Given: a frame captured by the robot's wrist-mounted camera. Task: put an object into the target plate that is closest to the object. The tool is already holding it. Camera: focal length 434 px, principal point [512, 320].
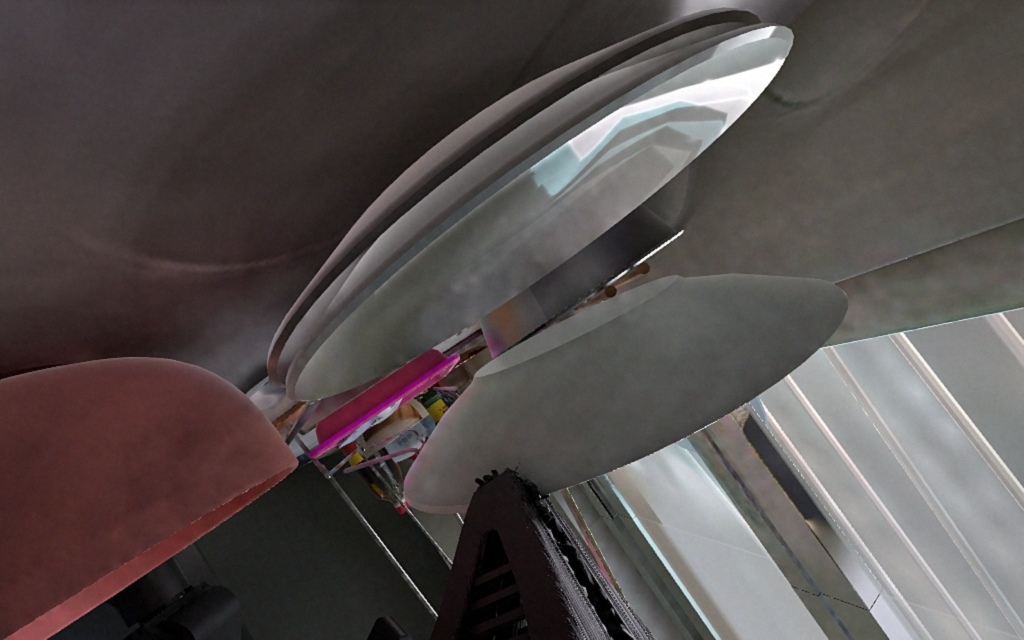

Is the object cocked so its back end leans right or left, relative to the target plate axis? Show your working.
Leading end at [571, 325]
20 mm back along its center line: [590, 362]
If it were straight, that would be at [596, 359]
The difference has a component of 6.1 px left
At about 2.11 px/mm, that's 6.1 / 2.11 = 2.9 mm
Its back end leans asin(2.9 / 20) = 8° that way, so its leading end points right
So: left

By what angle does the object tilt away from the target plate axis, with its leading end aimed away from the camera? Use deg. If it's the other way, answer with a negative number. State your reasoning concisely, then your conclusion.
If it were straight, the object would be seen about 92° from end-on
It's seen about 95° from end-on
Its back end leans 95 - 92 = 3° away from the camera, so its leading end points toward the camera
So: -3

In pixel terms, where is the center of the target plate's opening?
[531, 256]

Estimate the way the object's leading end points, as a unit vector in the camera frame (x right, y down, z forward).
[-0.45, -0.89, -0.02]

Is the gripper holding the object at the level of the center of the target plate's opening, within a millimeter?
no

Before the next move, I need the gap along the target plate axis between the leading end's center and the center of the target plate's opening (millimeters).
33.2 mm

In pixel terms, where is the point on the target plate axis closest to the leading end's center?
[579, 324]

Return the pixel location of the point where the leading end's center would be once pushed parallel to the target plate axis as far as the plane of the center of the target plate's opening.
[532, 268]
